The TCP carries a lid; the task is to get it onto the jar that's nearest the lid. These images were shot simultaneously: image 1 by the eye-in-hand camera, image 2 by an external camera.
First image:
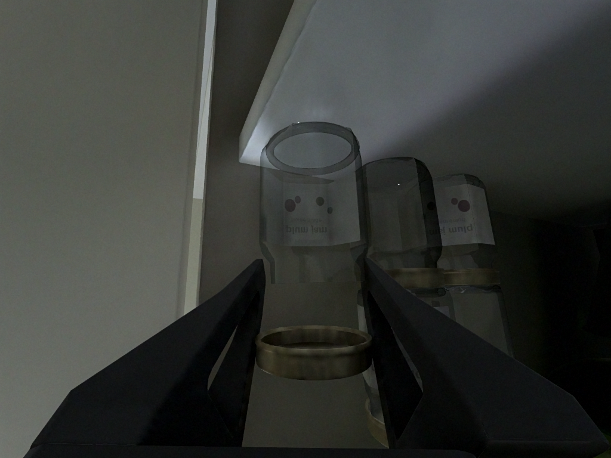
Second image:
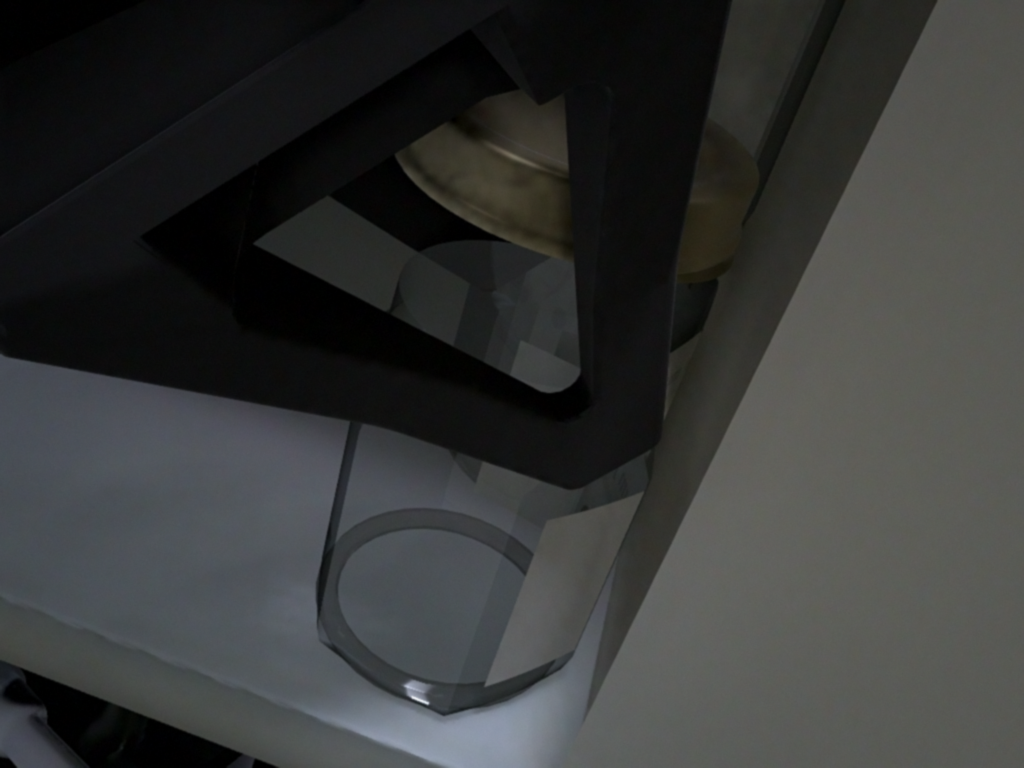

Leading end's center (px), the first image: [313, 334]
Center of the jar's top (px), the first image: [317, 282]
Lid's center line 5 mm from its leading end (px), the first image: [313, 347]
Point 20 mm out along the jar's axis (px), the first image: [319, 330]
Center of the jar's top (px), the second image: [535, 307]
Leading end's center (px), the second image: [567, 181]
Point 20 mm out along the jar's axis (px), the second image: [574, 184]
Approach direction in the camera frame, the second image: [-0.26, 0.80, 0.54]
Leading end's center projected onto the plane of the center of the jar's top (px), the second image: [525, 314]
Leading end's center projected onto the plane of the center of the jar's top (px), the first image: [311, 282]
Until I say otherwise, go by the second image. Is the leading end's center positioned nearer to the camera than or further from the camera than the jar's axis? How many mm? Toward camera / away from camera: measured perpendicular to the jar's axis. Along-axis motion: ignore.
Nearer, 3.2 mm
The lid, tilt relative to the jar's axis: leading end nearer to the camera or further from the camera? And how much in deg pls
Further, 1.0°
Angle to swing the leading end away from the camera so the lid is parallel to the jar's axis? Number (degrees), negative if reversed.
-1.0
